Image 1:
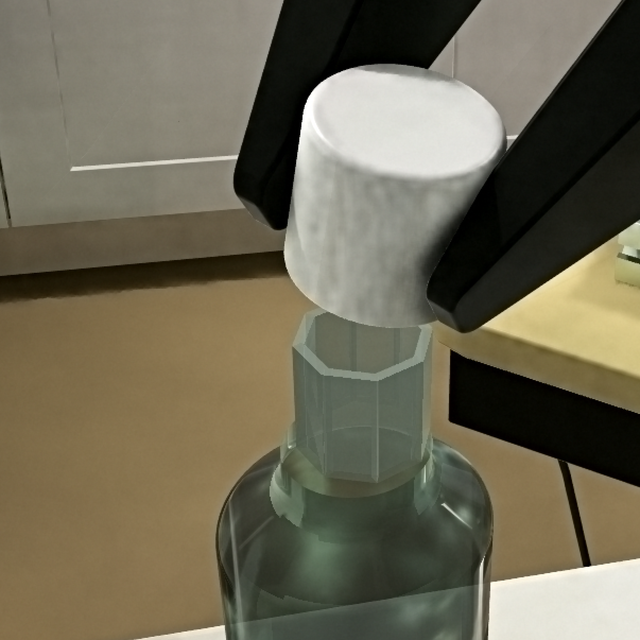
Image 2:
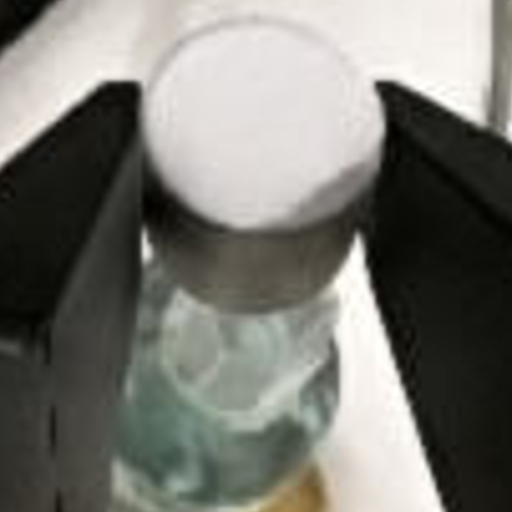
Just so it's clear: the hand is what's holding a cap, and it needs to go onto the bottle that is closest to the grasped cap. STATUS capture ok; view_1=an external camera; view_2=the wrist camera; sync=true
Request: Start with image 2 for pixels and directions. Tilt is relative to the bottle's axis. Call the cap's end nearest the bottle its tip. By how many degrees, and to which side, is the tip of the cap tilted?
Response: 9° to the right
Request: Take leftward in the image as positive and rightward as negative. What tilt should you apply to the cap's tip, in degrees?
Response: 9°
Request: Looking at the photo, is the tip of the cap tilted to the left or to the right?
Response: To the right.
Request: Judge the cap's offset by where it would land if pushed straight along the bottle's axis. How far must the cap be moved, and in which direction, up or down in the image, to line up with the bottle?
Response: 4.2 mm down
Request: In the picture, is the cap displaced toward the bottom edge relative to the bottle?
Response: No
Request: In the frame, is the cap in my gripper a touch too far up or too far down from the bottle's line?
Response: up
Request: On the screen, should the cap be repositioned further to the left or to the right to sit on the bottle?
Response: It should be repositioned further to the right.
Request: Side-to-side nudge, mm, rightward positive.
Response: 6.1 mm
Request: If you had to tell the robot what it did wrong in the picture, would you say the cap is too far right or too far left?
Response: I'd say it's too far left.
